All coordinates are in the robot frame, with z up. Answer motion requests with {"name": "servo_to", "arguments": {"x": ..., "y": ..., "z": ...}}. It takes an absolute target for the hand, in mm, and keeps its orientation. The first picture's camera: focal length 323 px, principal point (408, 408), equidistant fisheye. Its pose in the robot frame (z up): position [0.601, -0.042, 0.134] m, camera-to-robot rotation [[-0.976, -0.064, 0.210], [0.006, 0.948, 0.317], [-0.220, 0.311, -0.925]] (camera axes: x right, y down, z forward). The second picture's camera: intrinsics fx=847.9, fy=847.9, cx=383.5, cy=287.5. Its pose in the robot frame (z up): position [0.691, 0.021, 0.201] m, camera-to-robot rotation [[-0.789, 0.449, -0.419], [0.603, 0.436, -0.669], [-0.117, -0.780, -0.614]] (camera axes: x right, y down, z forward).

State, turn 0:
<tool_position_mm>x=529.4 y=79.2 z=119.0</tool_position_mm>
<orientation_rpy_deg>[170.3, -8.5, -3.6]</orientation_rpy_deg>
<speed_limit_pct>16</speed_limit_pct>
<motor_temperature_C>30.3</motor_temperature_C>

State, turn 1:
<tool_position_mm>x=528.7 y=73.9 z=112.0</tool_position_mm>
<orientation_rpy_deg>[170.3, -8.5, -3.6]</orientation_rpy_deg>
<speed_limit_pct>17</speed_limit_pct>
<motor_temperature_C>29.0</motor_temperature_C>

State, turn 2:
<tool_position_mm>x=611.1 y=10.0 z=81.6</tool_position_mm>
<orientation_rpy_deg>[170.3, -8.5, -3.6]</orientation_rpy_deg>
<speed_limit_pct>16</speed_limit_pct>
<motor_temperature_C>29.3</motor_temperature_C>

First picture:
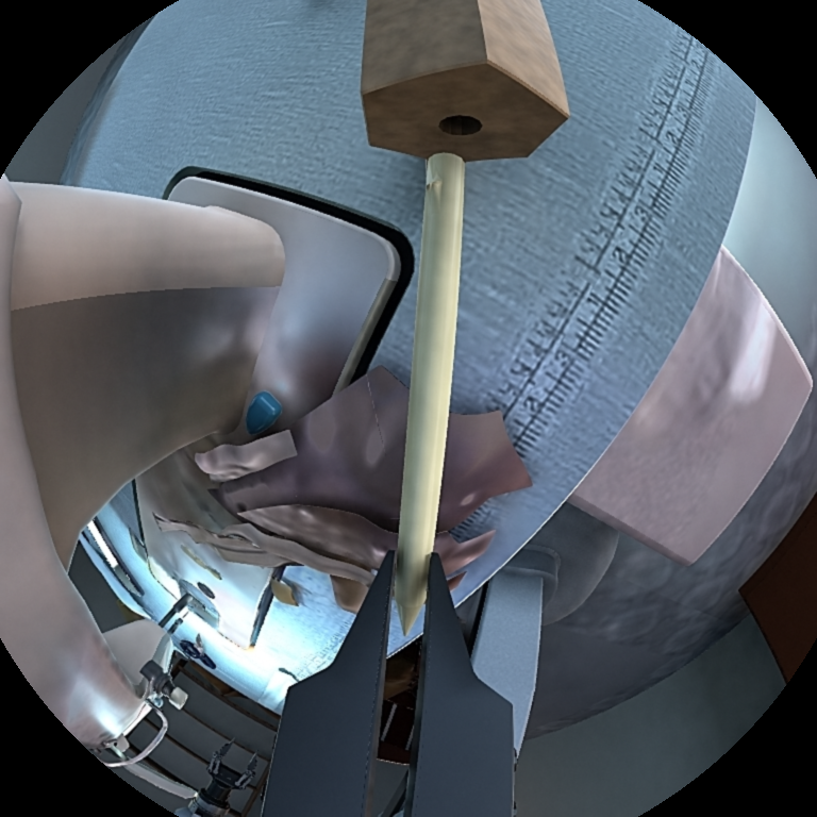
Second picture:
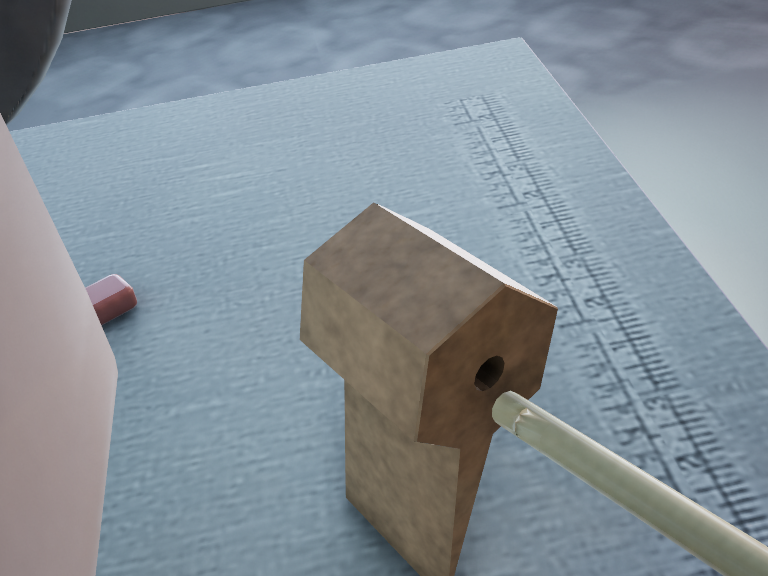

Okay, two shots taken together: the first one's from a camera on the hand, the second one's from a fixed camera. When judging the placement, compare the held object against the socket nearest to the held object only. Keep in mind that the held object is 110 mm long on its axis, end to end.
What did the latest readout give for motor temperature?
29.3 C
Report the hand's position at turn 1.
x=528.7 y=73.9 z=112.0
